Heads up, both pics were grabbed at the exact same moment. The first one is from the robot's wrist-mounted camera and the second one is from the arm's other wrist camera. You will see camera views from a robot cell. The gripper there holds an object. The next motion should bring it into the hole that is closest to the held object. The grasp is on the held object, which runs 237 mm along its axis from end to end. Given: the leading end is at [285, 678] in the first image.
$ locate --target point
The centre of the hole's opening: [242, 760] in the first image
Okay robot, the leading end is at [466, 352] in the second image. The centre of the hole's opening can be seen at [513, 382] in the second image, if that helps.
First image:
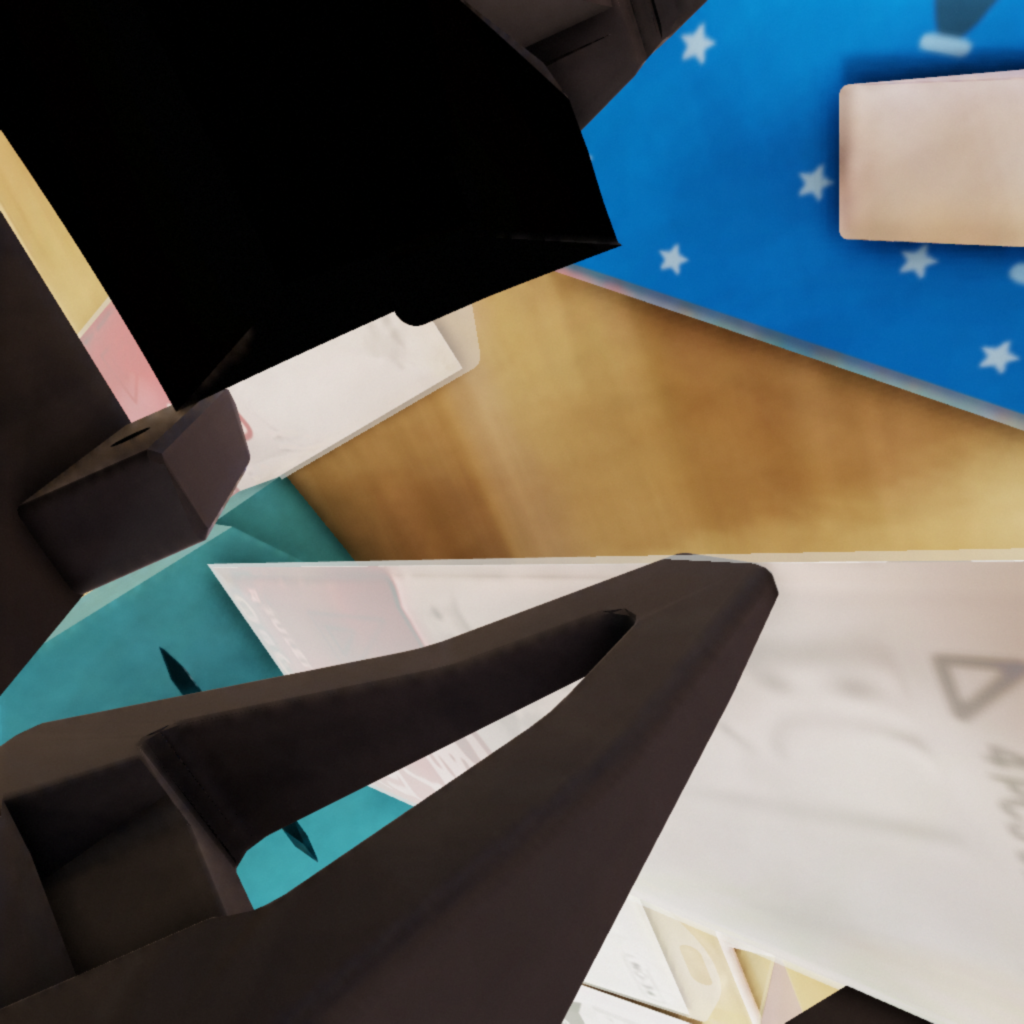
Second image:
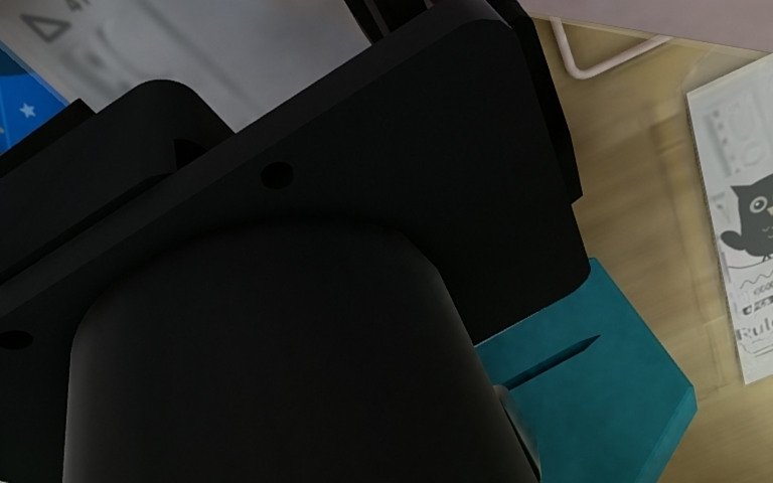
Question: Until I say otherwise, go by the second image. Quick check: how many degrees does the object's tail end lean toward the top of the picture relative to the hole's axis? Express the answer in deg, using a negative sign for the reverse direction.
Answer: 8
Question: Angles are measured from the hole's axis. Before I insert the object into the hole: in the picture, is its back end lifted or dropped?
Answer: Lifted
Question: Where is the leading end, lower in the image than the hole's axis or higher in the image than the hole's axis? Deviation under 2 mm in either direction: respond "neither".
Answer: Higher
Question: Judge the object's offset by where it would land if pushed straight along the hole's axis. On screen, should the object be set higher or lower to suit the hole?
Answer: lower
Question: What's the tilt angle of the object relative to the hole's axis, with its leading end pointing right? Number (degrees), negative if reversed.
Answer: 3
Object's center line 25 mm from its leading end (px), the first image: [321, 687]
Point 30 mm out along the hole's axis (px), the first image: [268, 793]
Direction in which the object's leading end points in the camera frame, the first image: [-0.62, 0.06, 0.78]
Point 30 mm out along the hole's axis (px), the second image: [491, 357]
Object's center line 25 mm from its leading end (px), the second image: [443, 325]
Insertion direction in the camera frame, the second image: [0.45, 0.51, 0.73]
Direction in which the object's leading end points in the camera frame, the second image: [0.50, 0.60, 0.63]
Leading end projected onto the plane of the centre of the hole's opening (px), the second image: [467, 354]
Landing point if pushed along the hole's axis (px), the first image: [284, 677]
